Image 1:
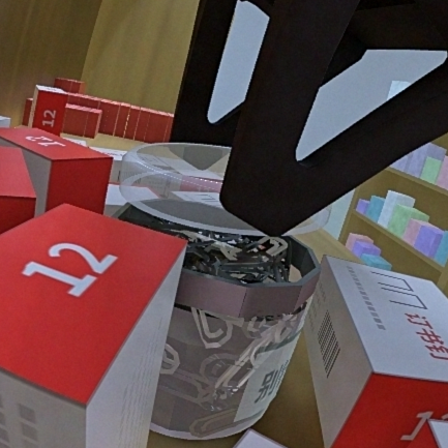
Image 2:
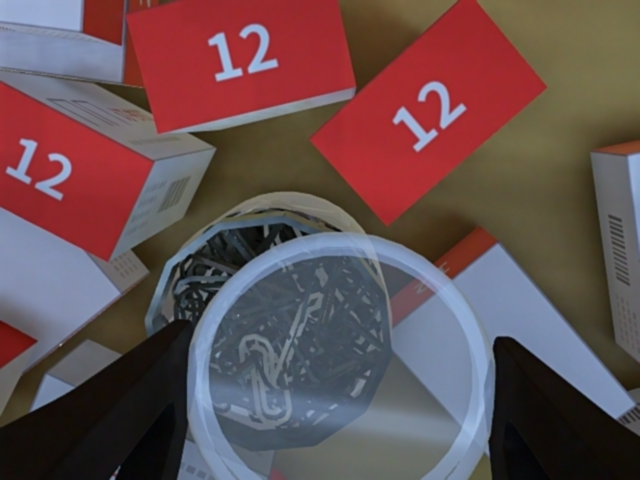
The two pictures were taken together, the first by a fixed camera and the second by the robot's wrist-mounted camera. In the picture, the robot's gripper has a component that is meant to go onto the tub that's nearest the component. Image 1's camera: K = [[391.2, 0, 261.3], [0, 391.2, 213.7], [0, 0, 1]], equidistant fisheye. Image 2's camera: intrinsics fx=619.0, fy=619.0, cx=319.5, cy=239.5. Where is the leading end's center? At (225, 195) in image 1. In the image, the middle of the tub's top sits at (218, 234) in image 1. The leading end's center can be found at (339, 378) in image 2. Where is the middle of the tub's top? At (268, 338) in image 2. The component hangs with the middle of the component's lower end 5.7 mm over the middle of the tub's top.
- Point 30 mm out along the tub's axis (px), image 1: (253, 105)
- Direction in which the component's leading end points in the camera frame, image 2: [0.04, -0.08, 1.00]
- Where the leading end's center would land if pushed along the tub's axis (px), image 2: (339, 366)
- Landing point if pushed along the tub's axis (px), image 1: (220, 215)
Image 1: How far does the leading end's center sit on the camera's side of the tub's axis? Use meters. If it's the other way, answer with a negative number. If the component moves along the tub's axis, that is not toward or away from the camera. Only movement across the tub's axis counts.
-0.0153
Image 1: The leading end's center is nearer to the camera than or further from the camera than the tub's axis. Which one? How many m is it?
0.0153 m further
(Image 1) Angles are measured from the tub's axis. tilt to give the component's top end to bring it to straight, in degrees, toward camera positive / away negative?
-2°
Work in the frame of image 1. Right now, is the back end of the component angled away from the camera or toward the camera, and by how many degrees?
Toward the camera, 2 degrees
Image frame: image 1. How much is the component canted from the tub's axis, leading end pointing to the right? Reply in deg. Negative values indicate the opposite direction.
6
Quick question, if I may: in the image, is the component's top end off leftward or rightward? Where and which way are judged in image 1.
It is off 6° leftward.
